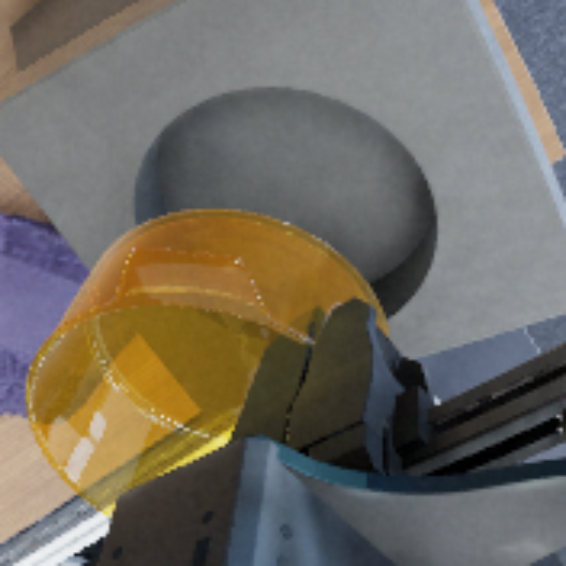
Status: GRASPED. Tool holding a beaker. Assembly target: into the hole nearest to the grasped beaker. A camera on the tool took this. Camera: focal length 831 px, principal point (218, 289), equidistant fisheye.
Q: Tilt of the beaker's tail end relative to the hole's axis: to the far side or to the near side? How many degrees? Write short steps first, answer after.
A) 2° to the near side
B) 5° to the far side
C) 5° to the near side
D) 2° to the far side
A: Leading end at (234, 338)
30 mm back along its center line: (209, 420)
If it were straight, that would be at (208, 423)
The difference has a component of 2.8 px to the near side
At about 2.77 px/mm, that's 2.8 / 2.77 = 1.0 mm
Its tail end leans asin(1.0 / 30) = 2° that way, so its leading end points to the far side
So: A
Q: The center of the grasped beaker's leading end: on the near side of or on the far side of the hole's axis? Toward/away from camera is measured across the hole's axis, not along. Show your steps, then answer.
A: Leading end at (234, 338), hole at (282, 228)
Gap along the axis ≈ 26.8 mm
Pushed straight in, it lands at (253, 275)
Its miss has a component of 52.9 px to the far side
Scale that way ≈ 2.88 px/mm
Offset = 52.9 / 2.88 = 18.4 mm
So: far side
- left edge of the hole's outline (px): (134, 186)
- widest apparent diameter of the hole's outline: 307 px
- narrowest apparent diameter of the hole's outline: 251 px
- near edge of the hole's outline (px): (321, 94)
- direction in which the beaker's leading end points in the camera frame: [0.21, -0.59, 0.78]
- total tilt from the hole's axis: 2°
